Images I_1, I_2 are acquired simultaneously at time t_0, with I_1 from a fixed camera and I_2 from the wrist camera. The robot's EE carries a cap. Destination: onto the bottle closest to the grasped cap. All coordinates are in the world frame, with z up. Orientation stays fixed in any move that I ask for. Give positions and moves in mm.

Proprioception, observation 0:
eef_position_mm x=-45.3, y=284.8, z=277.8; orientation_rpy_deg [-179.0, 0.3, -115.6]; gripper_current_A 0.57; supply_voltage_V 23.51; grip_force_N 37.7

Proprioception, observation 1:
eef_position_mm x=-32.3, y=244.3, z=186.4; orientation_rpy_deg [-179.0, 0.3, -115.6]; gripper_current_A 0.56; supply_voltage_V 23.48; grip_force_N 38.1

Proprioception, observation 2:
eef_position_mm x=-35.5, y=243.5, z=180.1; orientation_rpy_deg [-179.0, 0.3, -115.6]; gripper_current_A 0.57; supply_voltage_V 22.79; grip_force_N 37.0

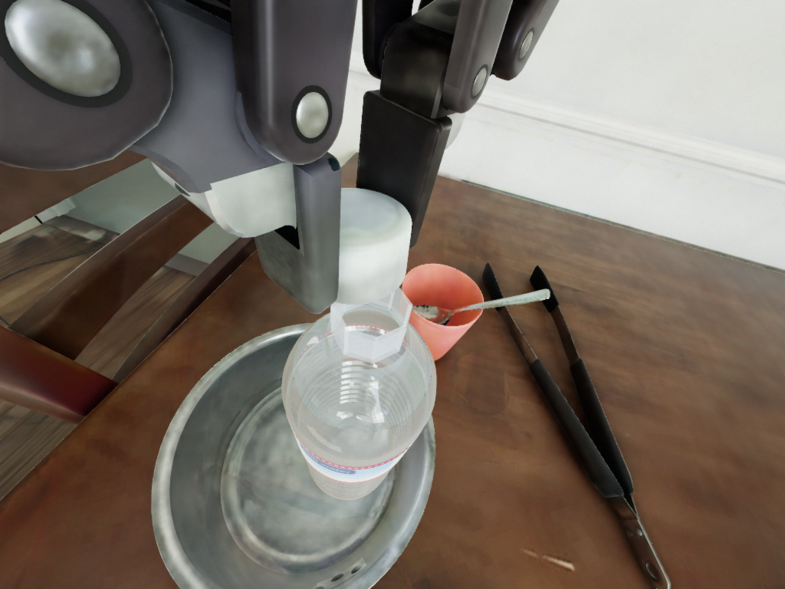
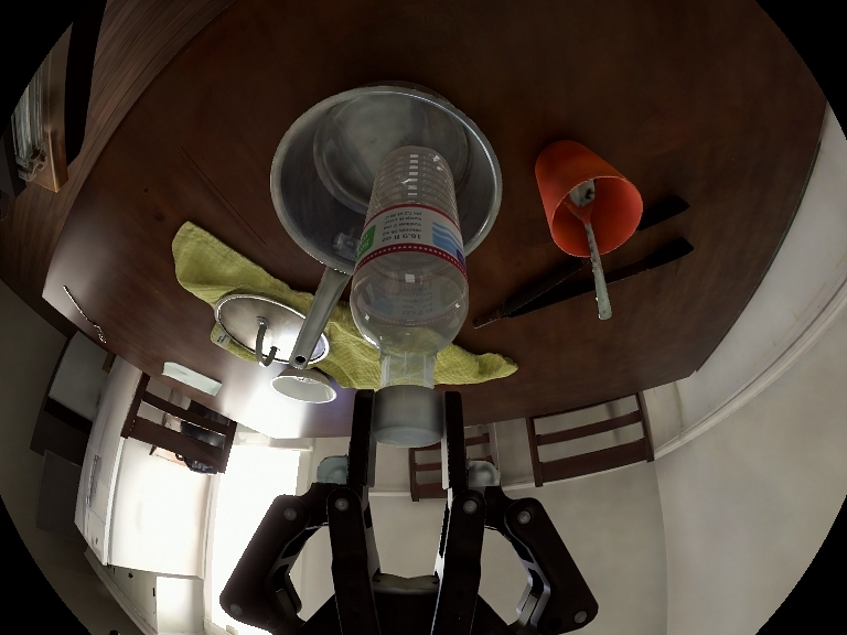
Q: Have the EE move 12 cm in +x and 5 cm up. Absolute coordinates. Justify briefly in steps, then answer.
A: Now at x=-35.5, y=243.5, z=180.1
Move by x=120.0, y=0.0, z=50.0
x: -35.5 + 120.0 = 84.5
y: 243.5 + 0.0 = 243.5
z: 180.1 + 50.0 = 230.1
Answer: x=84.5, y=243.5, z=230.1
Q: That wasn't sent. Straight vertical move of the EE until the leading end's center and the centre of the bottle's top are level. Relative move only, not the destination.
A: x=0.0, y=0.0, z=-9.6
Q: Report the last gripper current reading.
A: 0.57 A
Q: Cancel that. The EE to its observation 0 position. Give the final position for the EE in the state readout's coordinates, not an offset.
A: x=-45.3, y=284.8, z=277.8
